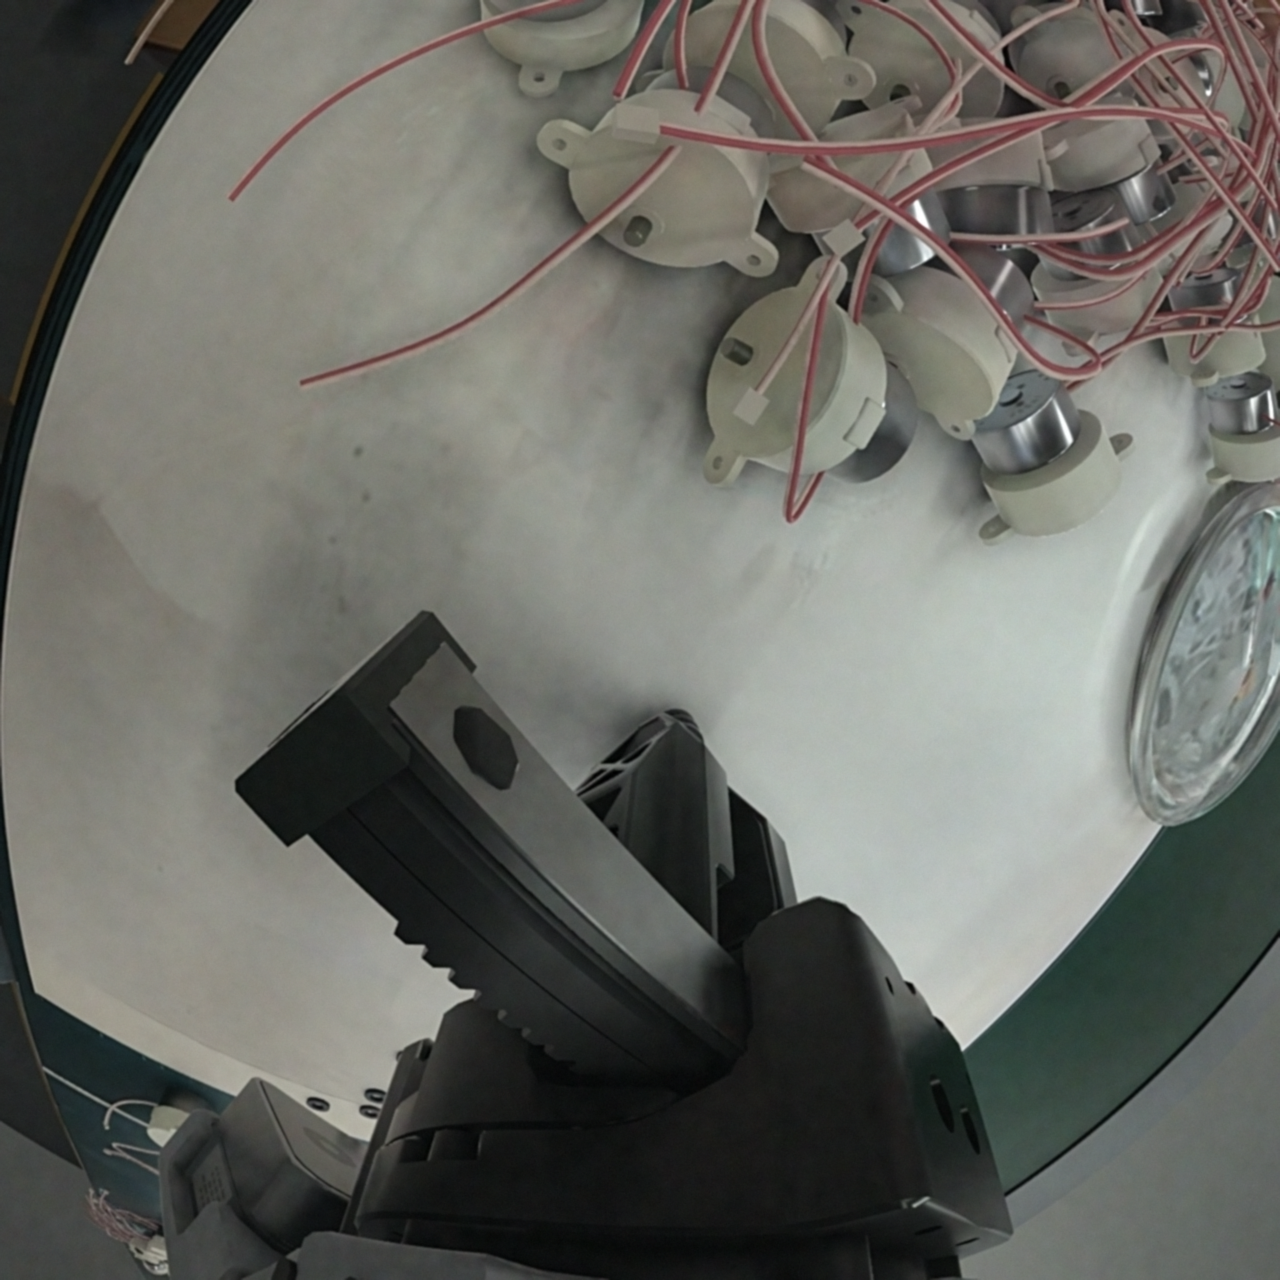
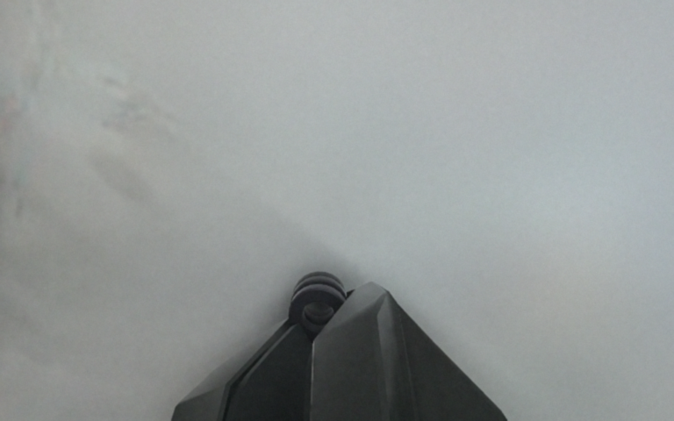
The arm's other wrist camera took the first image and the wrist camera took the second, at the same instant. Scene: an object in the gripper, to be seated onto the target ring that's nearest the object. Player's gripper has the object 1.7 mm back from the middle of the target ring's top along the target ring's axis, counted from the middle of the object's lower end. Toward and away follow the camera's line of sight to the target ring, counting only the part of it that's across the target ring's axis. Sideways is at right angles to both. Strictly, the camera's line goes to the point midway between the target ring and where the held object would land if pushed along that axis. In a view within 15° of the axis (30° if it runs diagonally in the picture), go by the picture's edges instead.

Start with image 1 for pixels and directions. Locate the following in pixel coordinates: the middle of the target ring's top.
(678, 738)

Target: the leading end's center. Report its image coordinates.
(680, 742)

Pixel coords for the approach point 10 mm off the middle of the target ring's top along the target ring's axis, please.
(688, 762)

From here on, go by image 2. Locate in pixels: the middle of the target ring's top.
(319, 307)

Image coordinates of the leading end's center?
(319, 311)

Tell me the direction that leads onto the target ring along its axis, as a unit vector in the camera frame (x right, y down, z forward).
[0.00, -0.20, 0.98]

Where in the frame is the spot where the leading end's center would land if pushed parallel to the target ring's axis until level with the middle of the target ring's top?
(319, 307)

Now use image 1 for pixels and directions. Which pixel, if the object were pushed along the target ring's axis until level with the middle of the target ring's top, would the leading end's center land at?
(678, 738)

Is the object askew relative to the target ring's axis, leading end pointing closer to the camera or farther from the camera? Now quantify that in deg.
farther, 4°

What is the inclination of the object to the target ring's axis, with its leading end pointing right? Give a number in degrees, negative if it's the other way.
1

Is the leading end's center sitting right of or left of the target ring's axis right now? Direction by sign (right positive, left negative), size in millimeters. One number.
0.0

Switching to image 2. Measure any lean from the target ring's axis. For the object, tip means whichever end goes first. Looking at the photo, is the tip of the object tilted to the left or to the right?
To the right.

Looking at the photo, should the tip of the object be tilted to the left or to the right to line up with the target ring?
To the left.
